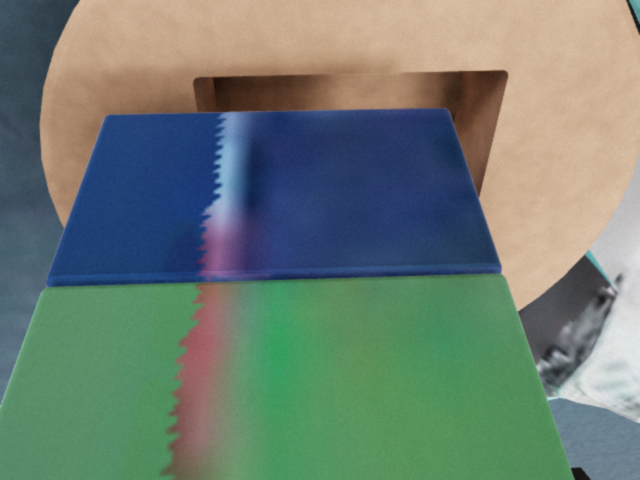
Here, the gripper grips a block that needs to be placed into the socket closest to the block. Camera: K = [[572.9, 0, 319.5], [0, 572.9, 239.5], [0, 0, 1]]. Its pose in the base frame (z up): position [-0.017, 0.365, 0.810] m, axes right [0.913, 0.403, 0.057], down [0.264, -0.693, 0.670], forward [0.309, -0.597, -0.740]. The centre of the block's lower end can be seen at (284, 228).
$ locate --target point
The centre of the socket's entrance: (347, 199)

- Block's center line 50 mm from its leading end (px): (285, 458)
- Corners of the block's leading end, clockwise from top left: (103, 111), (449, 104), (408, 307), (168, 315)
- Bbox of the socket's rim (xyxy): [191, 69, 509, 295]
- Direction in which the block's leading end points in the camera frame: [-0.04, -0.73, 0.68]
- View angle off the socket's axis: 39°
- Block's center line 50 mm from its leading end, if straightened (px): (288, 445)
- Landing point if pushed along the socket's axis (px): (284, 188)

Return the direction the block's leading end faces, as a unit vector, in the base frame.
[-0.02, 0.09, -1.00]

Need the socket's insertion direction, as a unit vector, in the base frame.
[0.00, 0.00, -1.00]

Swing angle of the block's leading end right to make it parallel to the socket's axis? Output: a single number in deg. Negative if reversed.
-1

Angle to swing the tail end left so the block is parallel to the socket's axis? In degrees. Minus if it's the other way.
-1

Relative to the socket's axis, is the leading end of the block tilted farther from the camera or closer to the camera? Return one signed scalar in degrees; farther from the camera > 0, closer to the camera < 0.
-5

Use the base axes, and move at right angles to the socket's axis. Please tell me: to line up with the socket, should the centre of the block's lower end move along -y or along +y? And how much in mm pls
+y, 2 mm

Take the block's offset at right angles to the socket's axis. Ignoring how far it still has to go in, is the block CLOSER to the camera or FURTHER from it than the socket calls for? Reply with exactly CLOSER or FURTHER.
CLOSER

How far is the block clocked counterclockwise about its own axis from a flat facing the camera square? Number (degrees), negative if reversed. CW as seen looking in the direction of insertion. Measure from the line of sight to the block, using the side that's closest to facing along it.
2

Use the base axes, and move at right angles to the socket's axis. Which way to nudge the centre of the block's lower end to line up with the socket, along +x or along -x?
+x

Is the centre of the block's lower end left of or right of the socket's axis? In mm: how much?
Left, 15 mm

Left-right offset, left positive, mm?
15 mm

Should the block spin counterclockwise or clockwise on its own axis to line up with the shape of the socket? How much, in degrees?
0°
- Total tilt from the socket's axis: 5°
